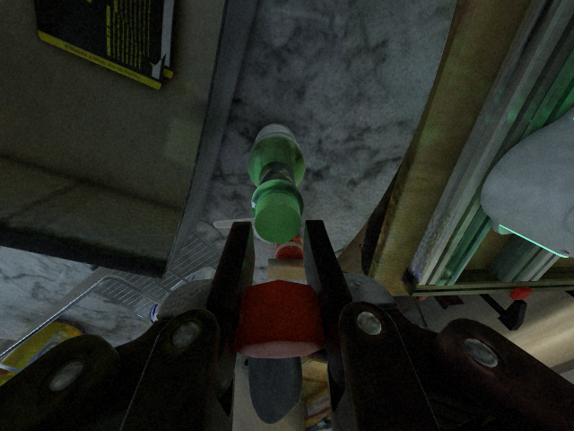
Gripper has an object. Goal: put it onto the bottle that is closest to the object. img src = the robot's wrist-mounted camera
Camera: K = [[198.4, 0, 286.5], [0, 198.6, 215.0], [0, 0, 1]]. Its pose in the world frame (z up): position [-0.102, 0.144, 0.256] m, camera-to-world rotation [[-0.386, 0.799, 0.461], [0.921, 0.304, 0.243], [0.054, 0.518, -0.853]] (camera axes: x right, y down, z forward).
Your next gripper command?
Swing the object's rear end 15° towards the camera, pivoting on its leading end. Shift the object 1.6 mm towards the camera. Then slide it straight on.
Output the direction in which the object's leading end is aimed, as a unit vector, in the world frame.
[-0.24, -0.09, -0.97]
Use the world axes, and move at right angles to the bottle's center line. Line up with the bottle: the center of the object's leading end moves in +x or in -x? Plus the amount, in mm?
1.5 mm -x
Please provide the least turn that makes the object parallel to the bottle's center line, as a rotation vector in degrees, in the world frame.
[5, -14, 0]
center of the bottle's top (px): (278,225)
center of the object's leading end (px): (279,298)
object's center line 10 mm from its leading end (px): (280,335)
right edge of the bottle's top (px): (301,224)
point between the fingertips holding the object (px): (278,239)
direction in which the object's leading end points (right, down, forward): [-0.04, -0.72, 0.69]
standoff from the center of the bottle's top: 37.8 mm
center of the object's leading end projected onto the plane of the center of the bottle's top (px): (277,227)
